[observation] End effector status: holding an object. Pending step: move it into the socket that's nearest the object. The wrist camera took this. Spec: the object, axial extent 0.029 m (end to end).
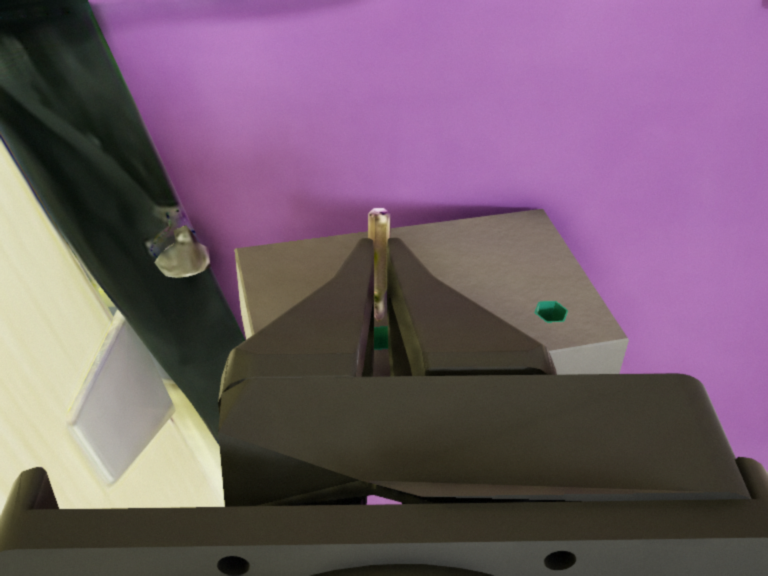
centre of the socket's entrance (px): [380, 337]
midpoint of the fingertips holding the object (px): [379, 260]
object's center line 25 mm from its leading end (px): [379, 229]
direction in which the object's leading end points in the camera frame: [-0.01, 0.84, 0.55]

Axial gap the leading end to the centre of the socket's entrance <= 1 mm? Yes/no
no
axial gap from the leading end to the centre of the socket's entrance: 3.9 mm
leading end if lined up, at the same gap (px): [381, 326]
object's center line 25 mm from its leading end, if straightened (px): [381, 237]
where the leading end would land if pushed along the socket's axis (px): [378, 331]

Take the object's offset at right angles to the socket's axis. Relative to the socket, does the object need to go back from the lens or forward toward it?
Forward toward the lens, 2.0 mm.

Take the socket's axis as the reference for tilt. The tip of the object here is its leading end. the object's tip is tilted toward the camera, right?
yes

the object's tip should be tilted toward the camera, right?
no
